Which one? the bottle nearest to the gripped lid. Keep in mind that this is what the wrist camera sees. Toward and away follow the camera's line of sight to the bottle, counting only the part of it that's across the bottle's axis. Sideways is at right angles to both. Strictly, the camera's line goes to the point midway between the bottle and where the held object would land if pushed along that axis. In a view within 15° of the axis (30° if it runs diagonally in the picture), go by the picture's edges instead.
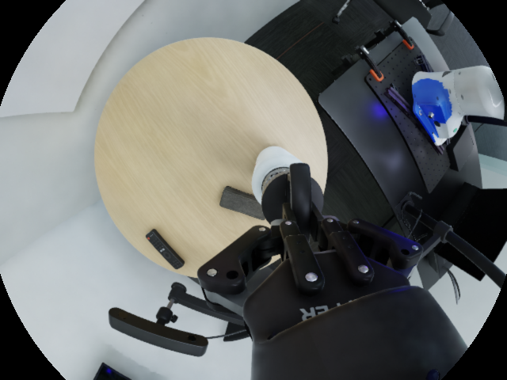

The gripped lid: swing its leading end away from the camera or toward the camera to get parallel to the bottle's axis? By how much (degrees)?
toward, 3°
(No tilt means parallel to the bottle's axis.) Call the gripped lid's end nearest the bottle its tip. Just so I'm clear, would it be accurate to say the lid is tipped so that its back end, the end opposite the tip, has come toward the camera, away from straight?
Yes
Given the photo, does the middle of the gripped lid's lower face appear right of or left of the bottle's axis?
right
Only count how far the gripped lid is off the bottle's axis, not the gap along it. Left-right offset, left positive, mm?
-4.1 mm
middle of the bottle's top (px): (284, 191)
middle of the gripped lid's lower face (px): (290, 198)
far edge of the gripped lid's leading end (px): (299, 223)
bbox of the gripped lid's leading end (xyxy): [261, 169, 318, 225]
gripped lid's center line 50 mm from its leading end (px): (298, 213)
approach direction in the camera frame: [0.05, -0.30, 0.95]
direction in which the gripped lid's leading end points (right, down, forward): [0.05, -0.23, 0.97]
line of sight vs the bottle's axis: 19°
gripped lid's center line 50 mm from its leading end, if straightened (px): (298, 217)
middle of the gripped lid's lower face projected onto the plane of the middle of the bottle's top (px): (287, 191)
